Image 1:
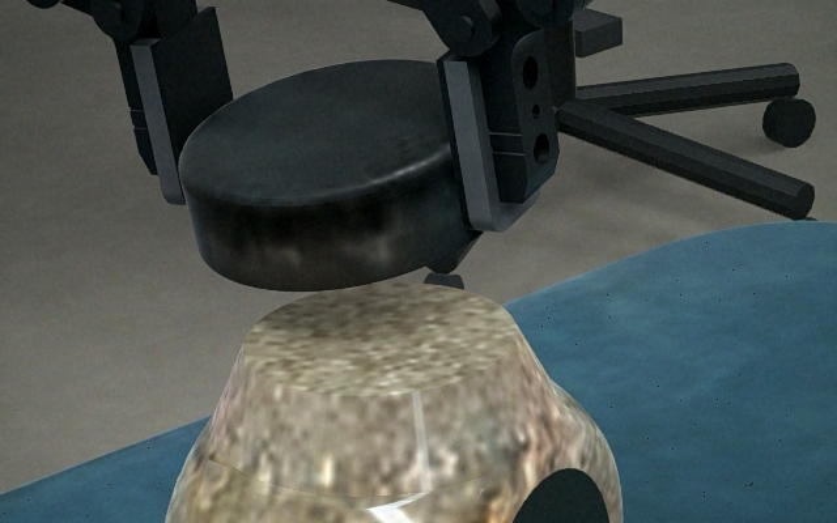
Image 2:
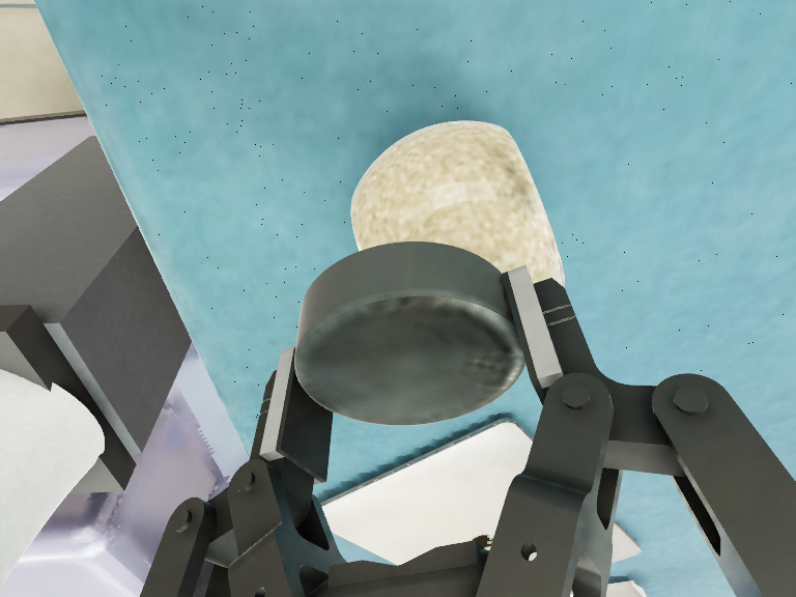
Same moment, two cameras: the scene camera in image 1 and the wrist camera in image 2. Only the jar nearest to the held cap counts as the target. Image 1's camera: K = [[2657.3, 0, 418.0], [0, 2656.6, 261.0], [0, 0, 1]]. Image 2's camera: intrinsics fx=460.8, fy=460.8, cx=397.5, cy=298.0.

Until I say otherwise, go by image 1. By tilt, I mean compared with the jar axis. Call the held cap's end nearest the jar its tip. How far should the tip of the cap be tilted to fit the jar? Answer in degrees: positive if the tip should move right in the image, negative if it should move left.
-7.2°

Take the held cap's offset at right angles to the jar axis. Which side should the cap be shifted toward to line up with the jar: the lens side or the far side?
the lens side

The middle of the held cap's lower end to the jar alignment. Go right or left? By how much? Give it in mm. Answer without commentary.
3 mm right

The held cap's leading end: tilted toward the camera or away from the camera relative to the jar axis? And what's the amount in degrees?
5.5° away
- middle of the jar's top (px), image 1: (379, 336)
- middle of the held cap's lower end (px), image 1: (353, 210)
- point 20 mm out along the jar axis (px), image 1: (372, 243)
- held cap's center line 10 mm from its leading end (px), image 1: (344, 167)
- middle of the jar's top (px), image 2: (477, 315)
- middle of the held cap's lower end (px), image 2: (407, 321)
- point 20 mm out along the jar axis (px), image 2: (488, 356)
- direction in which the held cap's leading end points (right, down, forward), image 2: [-0.05, -0.74, 0.67]
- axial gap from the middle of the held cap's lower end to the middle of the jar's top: 16 mm
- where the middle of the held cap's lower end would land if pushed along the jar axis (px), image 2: (405, 289)
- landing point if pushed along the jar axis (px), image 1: (359, 282)
